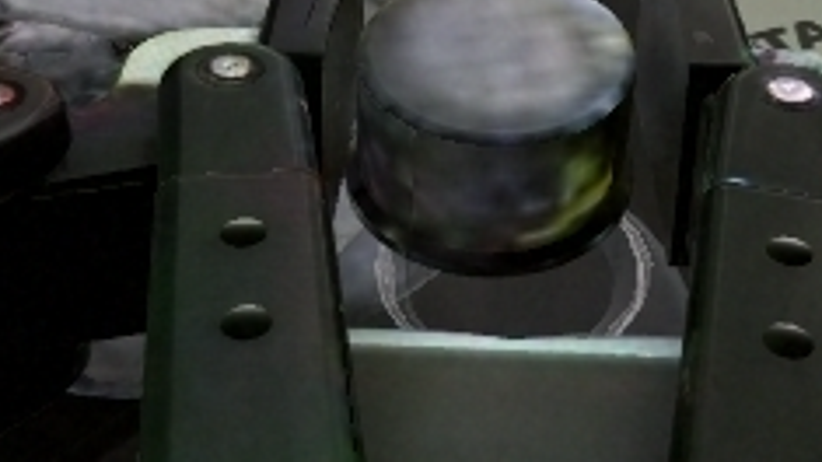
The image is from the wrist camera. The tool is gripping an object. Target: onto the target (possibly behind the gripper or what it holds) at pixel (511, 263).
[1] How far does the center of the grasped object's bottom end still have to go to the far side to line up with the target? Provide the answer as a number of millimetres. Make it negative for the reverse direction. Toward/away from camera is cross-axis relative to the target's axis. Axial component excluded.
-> 6.2

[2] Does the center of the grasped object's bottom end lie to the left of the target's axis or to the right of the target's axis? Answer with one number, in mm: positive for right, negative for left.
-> -3.3

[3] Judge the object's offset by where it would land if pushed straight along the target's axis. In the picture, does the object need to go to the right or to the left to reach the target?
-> It needs to go to the right.

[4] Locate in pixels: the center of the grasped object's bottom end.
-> (489, 174)

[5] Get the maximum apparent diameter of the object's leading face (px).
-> 288 px

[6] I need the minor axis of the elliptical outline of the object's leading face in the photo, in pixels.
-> 199 px

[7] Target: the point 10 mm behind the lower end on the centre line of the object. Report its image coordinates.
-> (492, 106)

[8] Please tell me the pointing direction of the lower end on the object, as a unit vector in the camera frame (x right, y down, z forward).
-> [-0.06, 0.82, 0.56]

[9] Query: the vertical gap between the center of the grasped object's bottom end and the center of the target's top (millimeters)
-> 19.9 mm

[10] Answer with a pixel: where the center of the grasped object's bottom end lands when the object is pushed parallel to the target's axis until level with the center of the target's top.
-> (482, 299)

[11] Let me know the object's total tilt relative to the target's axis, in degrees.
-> 0.6°
